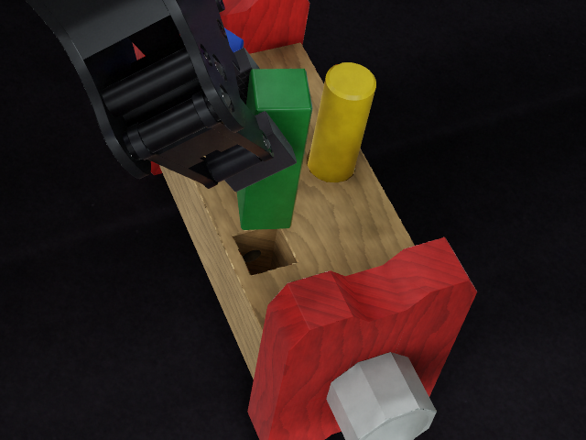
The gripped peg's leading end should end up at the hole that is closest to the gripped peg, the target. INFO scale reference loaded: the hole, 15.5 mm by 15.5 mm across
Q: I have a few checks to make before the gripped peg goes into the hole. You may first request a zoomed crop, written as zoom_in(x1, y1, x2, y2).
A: zoom_in(90, 110, 350, 370)
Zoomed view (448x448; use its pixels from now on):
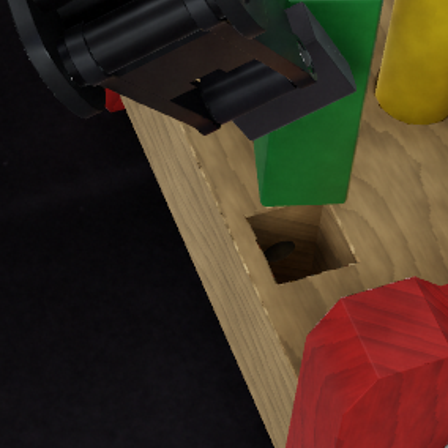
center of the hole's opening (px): (302, 238)
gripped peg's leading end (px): (299, 173)
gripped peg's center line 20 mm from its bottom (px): (309, 101)
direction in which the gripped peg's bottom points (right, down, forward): [-0.11, 0.58, 0.81]
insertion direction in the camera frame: [-0.12, 0.58, 0.80]
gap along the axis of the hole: 20.0 mm
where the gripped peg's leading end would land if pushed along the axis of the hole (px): (288, 238)
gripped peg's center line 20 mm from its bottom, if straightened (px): (311, 100)

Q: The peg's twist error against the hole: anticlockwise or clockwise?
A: The twist error is clockwise.

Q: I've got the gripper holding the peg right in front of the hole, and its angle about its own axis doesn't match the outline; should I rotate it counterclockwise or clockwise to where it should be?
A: Rotate it 16° counterclockwise.

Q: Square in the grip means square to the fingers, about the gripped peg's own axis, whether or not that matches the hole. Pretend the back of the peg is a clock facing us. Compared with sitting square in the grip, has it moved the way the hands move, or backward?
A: It has moved the way the hands move, 9°.

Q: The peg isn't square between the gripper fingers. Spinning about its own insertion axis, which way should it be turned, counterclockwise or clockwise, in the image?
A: counterclockwise

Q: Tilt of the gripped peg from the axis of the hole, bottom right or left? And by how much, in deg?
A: right, 1°

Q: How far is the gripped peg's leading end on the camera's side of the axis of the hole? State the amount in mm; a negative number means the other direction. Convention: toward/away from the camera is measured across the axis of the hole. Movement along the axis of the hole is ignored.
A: 0.5

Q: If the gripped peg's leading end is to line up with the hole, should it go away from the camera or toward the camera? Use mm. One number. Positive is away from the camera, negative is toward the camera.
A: 0.5
